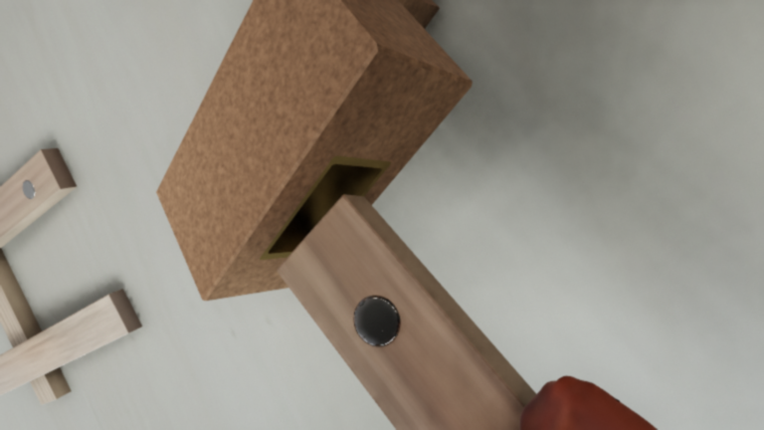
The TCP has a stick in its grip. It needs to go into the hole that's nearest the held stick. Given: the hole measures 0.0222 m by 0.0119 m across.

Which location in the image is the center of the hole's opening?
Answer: x=324, y=211
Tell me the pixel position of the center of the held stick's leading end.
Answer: x=319, y=232
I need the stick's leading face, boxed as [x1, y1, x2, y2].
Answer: [274, 193, 363, 269]
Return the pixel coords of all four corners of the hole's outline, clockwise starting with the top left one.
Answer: x=333, y=163, x=383, y=168, x=317, y=249, x=266, y=253
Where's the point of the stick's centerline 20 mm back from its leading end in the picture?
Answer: x=396, y=327
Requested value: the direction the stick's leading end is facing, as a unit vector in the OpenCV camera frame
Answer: [-0.63, -0.72, 0.29]
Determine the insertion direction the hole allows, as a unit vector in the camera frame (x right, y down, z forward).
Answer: [-0.51, -0.75, 0.42]
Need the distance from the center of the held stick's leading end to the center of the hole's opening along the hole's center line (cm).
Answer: 0.40
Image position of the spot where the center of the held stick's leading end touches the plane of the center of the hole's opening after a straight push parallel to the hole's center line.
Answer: x=308, y=214
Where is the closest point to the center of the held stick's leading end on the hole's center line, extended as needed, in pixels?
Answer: x=335, y=229
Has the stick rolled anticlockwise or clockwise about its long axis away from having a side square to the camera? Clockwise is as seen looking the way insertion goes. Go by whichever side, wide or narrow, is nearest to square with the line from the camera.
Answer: anticlockwise
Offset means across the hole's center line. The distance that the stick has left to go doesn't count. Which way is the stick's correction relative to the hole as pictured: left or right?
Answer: Right
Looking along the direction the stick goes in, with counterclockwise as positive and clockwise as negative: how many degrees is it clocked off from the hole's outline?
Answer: -13°
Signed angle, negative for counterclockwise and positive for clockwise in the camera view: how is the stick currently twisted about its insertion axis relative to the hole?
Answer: 13°
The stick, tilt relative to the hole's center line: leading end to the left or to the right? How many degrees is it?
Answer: 8 deg left
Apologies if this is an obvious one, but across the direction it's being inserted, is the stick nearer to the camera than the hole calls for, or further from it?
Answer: nearer
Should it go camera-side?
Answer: No.
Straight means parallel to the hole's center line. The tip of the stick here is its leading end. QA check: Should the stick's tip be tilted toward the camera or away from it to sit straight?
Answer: The tip should be tilted 7° away from the camera.
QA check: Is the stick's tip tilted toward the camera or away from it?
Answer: The tip is tilted 7° toward the camera.
